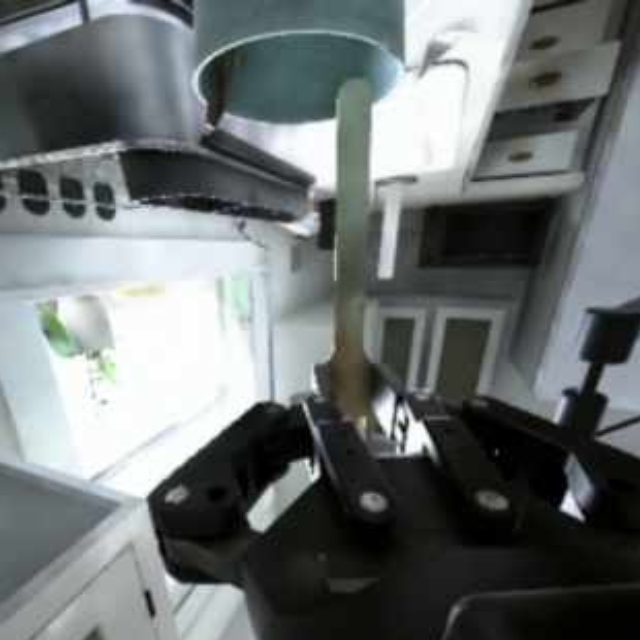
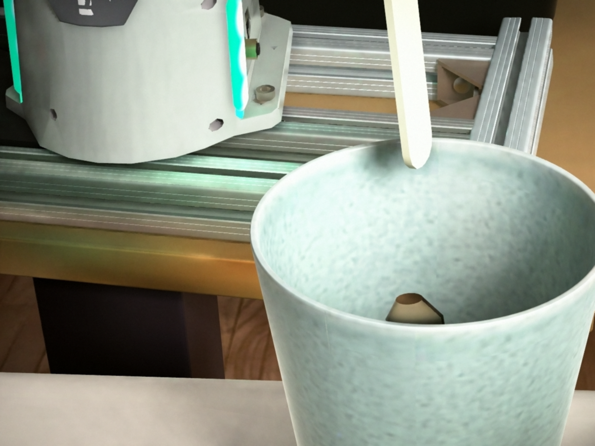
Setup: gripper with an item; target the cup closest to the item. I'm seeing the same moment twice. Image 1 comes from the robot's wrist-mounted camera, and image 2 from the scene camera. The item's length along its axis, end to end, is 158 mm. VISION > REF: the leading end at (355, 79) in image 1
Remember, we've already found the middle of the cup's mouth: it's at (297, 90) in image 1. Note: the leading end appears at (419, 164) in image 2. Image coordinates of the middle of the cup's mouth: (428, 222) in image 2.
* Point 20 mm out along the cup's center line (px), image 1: (297, 145)
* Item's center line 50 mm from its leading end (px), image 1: (351, 216)
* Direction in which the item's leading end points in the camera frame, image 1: [-0.03, -0.96, -0.28]
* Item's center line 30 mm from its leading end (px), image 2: (407, 59)
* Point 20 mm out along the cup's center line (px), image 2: (429, 151)
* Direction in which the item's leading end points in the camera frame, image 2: [0.14, 0.88, 0.46]
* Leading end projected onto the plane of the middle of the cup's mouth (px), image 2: (419, 170)
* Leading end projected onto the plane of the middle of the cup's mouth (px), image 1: (355, 73)
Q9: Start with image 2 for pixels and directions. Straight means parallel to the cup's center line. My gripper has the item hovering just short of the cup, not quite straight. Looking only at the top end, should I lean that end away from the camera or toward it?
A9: Toward the camera.
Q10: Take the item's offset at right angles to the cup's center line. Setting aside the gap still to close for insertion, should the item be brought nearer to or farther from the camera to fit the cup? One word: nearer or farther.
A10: nearer
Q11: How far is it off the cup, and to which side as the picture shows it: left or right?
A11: 2.4 mm to the left
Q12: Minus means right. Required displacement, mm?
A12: -2.4 mm
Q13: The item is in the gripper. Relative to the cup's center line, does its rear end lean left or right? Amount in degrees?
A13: Left, 6°
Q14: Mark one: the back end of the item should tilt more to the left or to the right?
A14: right
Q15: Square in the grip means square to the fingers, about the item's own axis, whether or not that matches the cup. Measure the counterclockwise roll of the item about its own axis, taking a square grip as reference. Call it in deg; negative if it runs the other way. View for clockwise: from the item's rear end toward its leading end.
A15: 1
